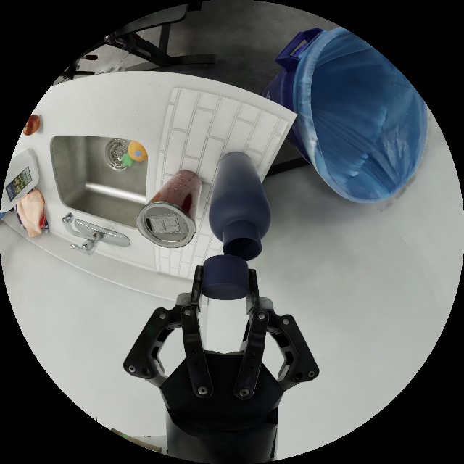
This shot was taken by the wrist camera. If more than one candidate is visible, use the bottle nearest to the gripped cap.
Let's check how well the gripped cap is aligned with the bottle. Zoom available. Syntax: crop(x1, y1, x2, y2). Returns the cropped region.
crop(180, 190, 300, 310)
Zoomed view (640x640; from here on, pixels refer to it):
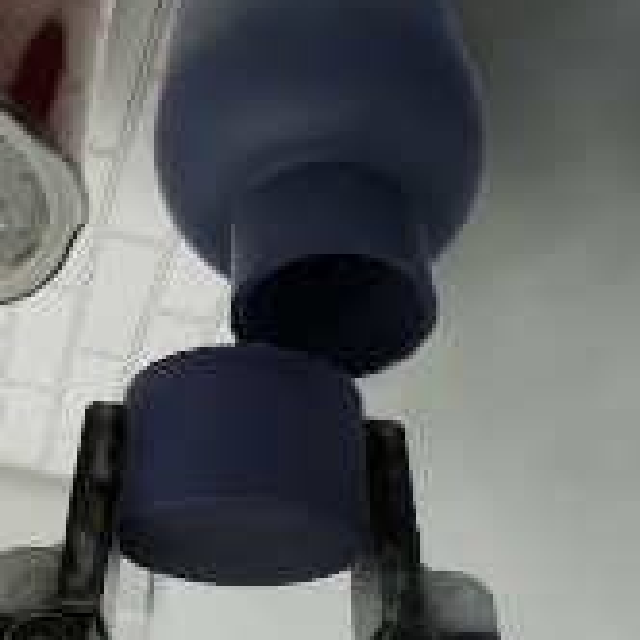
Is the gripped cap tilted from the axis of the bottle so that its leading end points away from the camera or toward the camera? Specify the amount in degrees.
6° toward
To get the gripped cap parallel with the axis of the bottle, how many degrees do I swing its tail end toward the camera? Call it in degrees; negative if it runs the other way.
6
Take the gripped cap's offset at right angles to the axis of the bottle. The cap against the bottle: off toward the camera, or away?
away
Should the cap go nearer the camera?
Yes
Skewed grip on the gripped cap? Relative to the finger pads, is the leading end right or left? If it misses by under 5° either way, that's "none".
none
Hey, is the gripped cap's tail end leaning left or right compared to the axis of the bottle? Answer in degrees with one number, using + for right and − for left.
-1
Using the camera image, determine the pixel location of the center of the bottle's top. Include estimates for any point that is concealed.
(333, 319)
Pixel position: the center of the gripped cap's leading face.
(244, 406)
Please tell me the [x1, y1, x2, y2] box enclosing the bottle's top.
[227, 243, 437, 381]
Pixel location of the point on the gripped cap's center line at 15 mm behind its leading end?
(241, 483)
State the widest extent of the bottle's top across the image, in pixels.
210
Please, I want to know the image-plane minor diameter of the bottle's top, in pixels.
136
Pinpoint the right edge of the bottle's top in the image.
(437, 316)
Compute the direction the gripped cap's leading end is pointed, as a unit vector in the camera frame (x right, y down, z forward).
[0.01, -0.75, 0.66]
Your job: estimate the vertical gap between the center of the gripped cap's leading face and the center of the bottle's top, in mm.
9.8
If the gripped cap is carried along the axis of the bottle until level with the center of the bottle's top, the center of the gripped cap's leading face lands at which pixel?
(245, 362)
